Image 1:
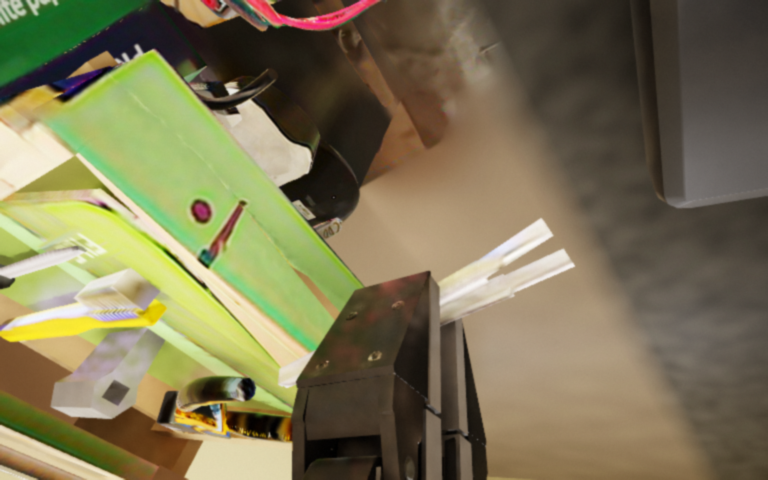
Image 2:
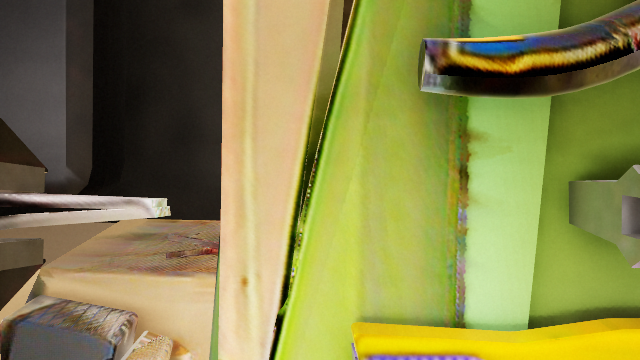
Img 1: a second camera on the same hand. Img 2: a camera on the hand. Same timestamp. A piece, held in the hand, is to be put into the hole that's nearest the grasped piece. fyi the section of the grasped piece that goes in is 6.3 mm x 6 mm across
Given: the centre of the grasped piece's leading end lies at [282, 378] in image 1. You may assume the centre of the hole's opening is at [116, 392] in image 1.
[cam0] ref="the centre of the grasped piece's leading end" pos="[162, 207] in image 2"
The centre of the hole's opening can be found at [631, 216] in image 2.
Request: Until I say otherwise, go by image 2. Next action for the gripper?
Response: Swing the piece's tail end 20.4° towards the camera, pivoting on its leading end. Twist it 3.1° clockwise, as seen from its tail end. Move the piece 4.4 mm down in the image and 6.0 mm towards the camera. Then push it straight in.

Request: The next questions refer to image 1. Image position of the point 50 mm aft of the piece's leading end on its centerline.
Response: [407, 319]

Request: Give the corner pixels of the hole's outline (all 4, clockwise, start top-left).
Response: [114, 379], [130, 388], [118, 406], [101, 397]

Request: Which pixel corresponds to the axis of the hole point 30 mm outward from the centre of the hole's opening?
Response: [152, 392]

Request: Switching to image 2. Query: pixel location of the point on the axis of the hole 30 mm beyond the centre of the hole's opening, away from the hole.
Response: [491, 220]

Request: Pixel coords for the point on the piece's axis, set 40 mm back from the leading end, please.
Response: [13, 212]

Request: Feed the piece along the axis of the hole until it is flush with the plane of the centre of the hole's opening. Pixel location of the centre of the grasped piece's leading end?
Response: [616, 196]

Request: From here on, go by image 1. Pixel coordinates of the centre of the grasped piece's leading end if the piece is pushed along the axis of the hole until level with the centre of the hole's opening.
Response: [132, 383]
